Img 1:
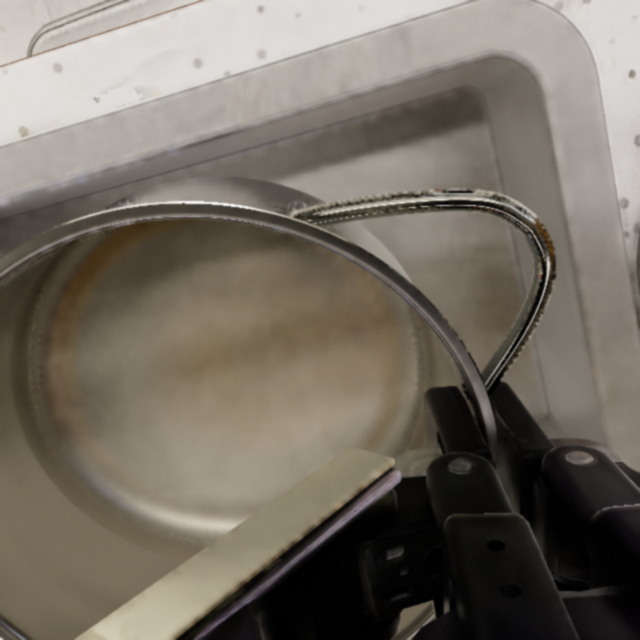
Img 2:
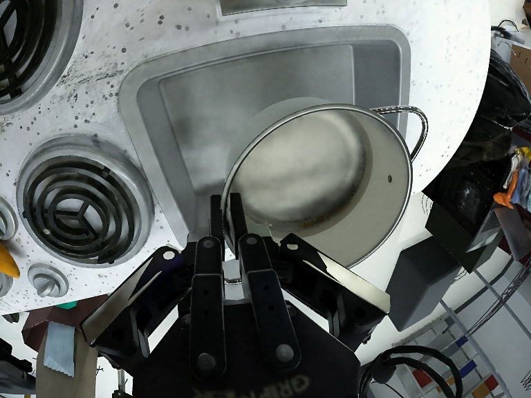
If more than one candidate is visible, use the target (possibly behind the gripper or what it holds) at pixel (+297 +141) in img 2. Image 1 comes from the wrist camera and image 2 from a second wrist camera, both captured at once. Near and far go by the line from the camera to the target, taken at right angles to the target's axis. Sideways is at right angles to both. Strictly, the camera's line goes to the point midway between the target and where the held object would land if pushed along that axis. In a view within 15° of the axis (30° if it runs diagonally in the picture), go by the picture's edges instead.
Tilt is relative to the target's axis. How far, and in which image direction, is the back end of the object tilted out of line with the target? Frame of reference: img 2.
2.1° to the left

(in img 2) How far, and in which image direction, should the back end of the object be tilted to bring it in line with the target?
2.1° to the right

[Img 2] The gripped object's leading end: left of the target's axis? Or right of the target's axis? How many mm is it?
left, 14.5 mm

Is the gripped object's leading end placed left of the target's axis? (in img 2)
yes

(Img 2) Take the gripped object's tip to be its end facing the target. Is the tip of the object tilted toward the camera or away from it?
away

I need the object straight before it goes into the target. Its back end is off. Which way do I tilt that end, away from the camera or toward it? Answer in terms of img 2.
Away from the camera.

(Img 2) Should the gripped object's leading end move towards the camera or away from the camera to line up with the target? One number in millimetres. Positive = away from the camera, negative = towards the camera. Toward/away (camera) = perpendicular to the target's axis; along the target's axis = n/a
-7.2

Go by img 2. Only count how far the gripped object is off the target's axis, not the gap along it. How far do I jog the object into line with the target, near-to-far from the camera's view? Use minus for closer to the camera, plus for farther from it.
-7.2 mm

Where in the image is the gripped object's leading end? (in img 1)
[232, 370]

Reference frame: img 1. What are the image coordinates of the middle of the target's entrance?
[234, 390]

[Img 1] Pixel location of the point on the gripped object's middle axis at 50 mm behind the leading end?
[211, 465]

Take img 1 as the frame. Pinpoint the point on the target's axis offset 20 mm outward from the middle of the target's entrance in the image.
[220, 417]

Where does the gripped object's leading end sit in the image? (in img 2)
[299, 168]

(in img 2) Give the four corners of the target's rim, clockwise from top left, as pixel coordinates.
[132, 85], [401, 40], [391, 183], [196, 246]

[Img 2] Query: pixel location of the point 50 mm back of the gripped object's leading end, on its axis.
[321, 200]

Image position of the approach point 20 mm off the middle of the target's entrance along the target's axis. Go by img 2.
[307, 151]

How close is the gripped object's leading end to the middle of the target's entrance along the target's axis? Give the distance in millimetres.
19.4 mm

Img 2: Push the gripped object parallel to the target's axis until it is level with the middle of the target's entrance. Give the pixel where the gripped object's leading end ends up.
[290, 158]

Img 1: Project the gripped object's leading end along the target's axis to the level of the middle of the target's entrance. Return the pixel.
[245, 346]

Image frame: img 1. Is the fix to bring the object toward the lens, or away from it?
Away from the lens, 15.8 mm.
